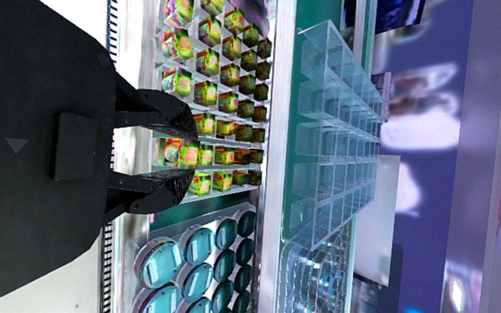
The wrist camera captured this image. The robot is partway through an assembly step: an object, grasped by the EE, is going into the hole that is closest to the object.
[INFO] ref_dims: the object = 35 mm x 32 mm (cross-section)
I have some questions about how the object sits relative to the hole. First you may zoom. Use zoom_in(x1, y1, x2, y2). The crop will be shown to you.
zoom_in(100, 100, 210, 210)
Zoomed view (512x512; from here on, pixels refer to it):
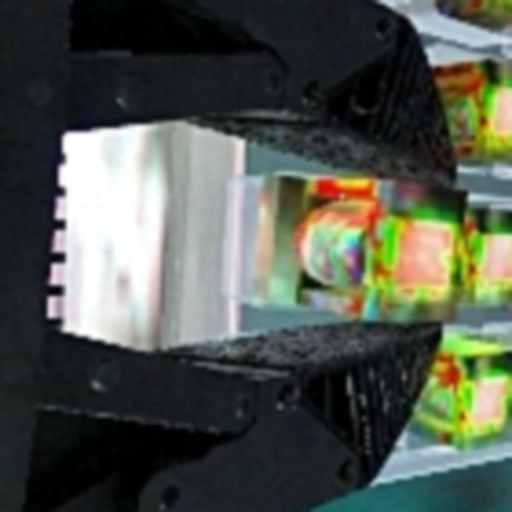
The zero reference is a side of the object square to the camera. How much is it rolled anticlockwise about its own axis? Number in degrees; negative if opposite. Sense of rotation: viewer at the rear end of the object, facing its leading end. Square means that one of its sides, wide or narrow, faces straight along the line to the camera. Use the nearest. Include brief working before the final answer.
Across its leading end, its midline runs from (312, 288) to (321, 194)
Square to the camera, that would run from (311, 288) to (322, 194)
So it's rolled about 2° anticlockwise
So: 2
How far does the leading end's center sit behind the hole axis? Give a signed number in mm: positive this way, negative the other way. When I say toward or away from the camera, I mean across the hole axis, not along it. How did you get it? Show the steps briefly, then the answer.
Leading end at (316, 241), hole at (335, 245)
Gap along the axis ≈ 18.5 mm
Pushed straight in, it lands at (285, 237)
Its miss has a component of 50.9 px toward the viewer
Scale that way ≈ 3.41 px/mm
Offset = 50.9 / 3.41 = 14.9 mm
So: -14.9
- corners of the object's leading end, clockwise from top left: (261, 186), (374, 200), (366, 290), (252, 287)
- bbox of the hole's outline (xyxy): [261, 170, 401, 313]
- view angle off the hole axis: 27°
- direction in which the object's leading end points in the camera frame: [-0.78, -0.07, 0.62]
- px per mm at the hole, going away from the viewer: 3.2
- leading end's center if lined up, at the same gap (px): (368, 249)
